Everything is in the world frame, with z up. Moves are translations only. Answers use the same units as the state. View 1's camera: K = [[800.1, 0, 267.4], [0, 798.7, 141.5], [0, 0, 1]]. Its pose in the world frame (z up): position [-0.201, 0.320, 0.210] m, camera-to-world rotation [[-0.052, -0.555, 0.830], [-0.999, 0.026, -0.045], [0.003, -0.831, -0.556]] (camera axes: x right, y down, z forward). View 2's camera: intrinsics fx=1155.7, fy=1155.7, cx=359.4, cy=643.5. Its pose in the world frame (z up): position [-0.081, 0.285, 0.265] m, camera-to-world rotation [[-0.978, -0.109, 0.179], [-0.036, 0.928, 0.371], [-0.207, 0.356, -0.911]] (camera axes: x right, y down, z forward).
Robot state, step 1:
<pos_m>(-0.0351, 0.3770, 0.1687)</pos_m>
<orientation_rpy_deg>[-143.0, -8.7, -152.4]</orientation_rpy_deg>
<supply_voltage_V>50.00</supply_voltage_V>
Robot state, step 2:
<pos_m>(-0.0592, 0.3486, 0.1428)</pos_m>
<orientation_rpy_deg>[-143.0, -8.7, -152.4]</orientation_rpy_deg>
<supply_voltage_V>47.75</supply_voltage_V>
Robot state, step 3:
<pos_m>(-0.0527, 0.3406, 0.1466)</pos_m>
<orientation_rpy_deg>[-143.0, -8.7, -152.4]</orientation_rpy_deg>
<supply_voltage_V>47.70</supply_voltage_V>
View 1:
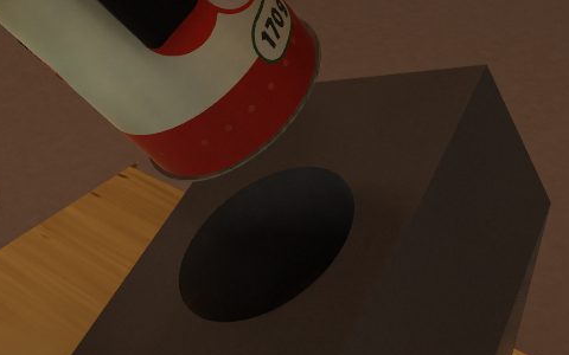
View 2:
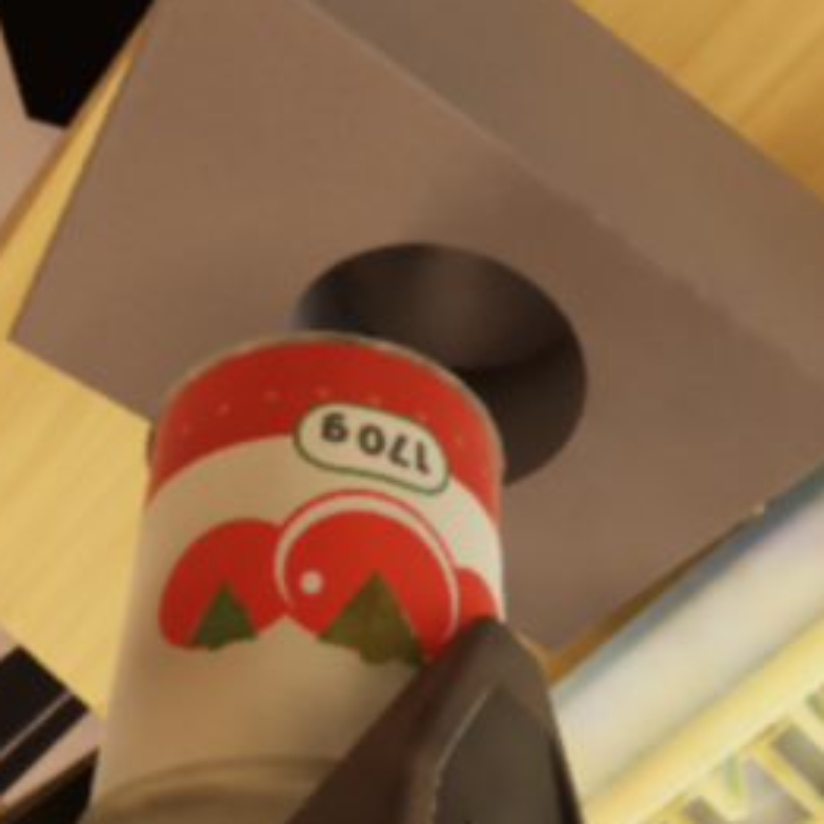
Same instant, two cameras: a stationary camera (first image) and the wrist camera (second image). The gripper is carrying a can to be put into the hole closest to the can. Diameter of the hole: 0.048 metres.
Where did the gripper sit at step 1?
(-0.0351, 0.3770, 0.1687)
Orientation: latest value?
[-143.0, -8.7, -152.4]
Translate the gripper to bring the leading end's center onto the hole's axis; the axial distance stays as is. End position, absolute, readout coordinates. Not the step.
(-0.0609, 0.3504, 0.1410)
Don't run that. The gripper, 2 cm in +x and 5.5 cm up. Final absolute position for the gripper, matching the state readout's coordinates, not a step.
(-0.0327, 0.3406, 0.2016)
